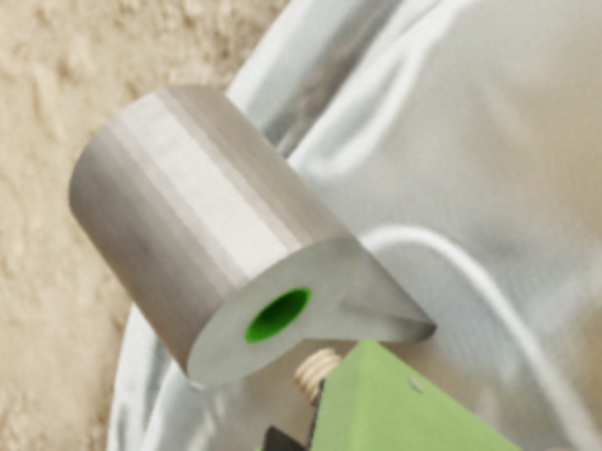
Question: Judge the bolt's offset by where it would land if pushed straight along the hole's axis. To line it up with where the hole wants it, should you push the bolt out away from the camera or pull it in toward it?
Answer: Push out
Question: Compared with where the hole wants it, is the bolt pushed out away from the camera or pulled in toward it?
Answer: Pulled in
